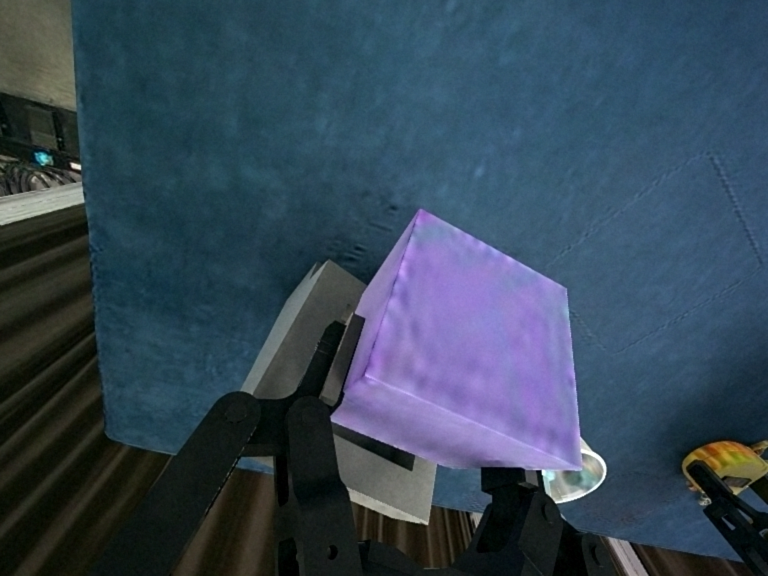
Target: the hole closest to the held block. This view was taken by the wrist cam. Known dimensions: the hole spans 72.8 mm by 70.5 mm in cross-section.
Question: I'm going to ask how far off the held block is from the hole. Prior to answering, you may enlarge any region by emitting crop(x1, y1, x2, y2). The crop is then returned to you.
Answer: crop(170, 180, 560, 570)
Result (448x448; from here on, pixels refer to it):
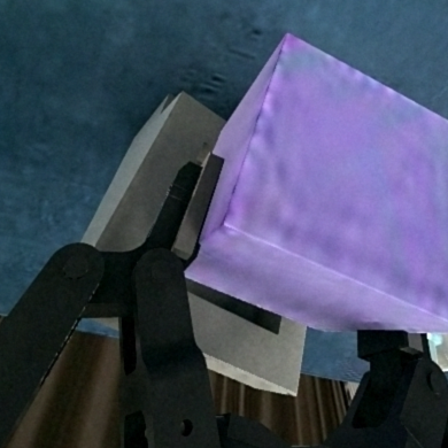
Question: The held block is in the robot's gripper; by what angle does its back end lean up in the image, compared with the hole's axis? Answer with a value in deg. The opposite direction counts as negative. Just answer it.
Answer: +5
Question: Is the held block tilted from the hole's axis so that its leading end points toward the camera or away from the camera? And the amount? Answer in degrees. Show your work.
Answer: If it were straight, the held block would be seen about 41° from end-on
It's seen about 28° from end-on
Its back end leans 41 - 28 = 13° toward the camera, so its leading end points away from the camera
Answer: 13 degrees away
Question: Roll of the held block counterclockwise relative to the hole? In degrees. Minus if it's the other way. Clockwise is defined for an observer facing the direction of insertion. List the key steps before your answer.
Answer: Across its leading end, its midline runs from (196, 191) to (332, 251)
Matched to the hole, that would run from (196, 189) to (332, 253)
So it's rolled about 1° counterclockwise
Answer: +1
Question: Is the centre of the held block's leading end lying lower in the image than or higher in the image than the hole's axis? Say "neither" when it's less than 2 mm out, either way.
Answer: neither
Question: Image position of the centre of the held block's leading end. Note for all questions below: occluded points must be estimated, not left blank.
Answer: (266, 222)
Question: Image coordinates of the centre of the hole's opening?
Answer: (238, 232)
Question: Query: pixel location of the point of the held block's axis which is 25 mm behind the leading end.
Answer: (291, 207)
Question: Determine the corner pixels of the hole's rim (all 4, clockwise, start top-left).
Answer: (204, 141), (302, 206), (278, 335), (145, 271)
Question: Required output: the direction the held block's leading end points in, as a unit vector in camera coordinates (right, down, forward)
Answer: [-0.36, 0.47, 0.81]
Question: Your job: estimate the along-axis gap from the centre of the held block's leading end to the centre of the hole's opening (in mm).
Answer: 23.7
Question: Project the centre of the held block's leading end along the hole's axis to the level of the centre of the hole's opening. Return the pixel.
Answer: (237, 232)
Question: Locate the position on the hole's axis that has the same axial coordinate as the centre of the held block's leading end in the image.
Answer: (267, 222)
